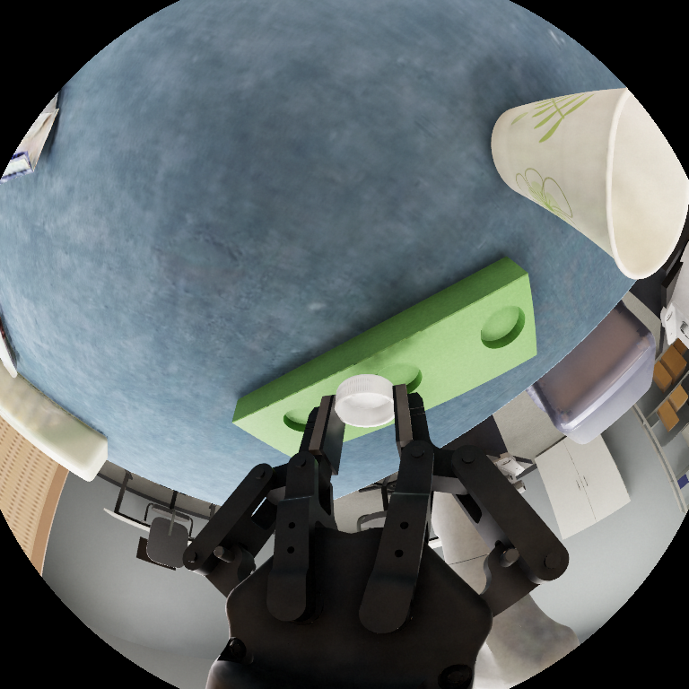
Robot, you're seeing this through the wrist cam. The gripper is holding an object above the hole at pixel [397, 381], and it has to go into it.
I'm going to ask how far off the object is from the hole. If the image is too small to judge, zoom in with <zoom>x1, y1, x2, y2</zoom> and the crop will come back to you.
<zoom>270, 250, 470, 450</zoom>
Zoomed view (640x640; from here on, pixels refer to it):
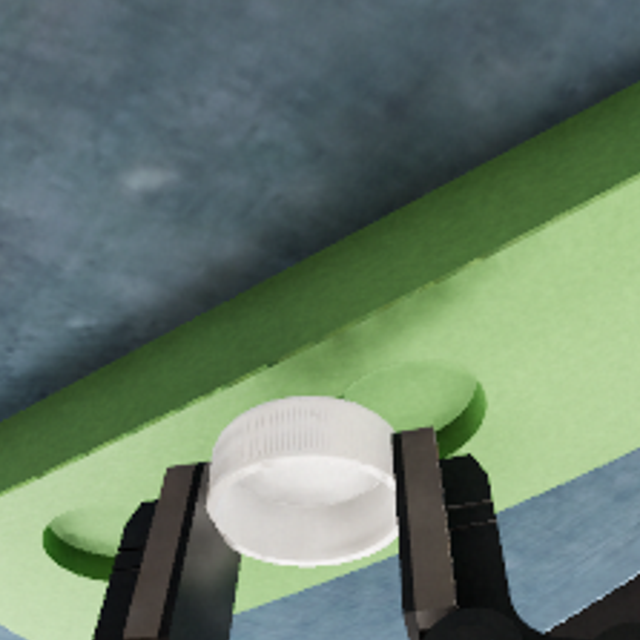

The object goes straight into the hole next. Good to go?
No. Tilt the object's rear end 6 deg right, pivoting on its leading end. Move the object 19 mm right and 21 mm away from the camera. Then slide it straight in.

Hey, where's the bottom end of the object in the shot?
x=308, y=450

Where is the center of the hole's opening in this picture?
x=407, y=420

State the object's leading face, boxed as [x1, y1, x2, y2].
[216, 390, 400, 501]

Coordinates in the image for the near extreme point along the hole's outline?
x=399, y=363

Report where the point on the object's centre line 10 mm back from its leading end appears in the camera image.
x=308, y=500

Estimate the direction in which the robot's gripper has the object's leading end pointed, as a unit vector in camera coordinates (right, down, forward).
[0.05, -0.68, 0.73]

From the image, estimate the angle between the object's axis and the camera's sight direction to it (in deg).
53 deg

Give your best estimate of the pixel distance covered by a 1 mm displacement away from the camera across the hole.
3.2

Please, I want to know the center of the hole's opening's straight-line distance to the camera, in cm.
17.0 cm

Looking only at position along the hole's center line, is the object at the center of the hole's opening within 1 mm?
no

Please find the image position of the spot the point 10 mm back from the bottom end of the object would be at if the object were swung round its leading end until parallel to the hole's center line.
x=314, y=498

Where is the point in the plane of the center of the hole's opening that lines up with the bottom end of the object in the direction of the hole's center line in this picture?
x=297, y=366
